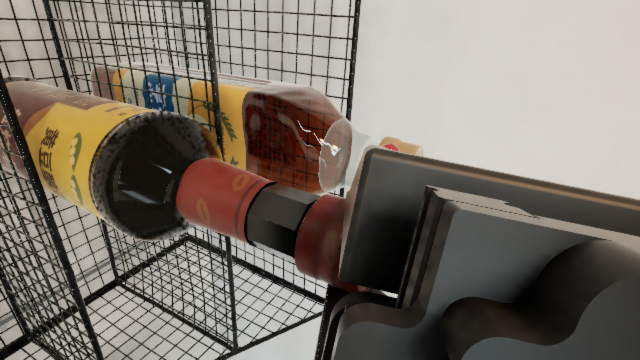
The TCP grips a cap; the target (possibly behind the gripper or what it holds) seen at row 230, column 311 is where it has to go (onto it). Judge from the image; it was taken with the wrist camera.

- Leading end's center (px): (315, 232)
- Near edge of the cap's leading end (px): (296, 225)
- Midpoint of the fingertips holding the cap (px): (355, 234)
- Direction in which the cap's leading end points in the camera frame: [-0.86, -0.24, 0.44]
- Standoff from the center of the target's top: 0 mm
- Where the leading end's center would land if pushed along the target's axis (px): (314, 232)
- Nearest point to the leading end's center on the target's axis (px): (312, 231)
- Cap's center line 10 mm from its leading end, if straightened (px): (338, 240)
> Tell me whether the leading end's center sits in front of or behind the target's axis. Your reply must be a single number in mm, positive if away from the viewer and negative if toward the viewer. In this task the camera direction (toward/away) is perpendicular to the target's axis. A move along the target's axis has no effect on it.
2
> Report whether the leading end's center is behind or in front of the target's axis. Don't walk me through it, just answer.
Behind
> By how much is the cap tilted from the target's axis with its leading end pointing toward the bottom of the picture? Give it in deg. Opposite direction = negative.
-0.2
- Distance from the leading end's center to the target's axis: 2 mm
